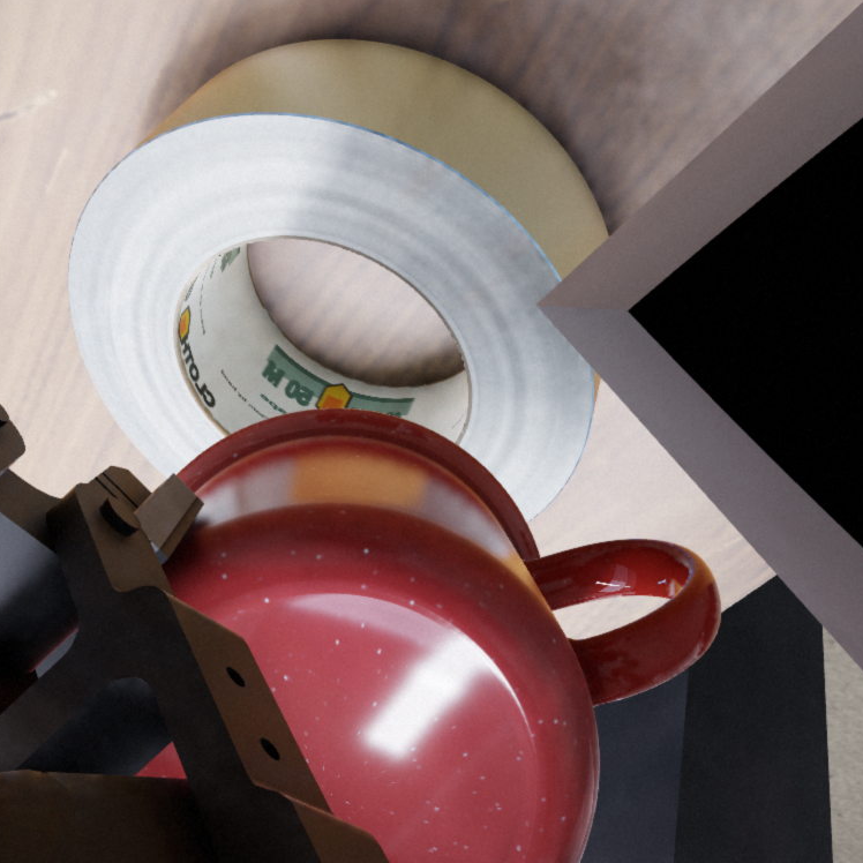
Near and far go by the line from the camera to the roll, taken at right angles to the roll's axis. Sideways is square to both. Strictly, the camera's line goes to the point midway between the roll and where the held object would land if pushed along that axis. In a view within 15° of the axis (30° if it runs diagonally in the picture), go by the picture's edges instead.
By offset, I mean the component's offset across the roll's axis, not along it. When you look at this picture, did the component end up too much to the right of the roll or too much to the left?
right
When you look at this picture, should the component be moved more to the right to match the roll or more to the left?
left
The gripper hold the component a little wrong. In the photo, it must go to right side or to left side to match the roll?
Left side
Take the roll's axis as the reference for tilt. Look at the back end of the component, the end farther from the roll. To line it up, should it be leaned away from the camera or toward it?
Away
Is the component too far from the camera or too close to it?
Too far from the camera, by 2.0 mm.
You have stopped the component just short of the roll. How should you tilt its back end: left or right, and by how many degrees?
Left, 3°
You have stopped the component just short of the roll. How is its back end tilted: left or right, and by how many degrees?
Right, 3°
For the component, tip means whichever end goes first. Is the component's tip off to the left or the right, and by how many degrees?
The left, 3°
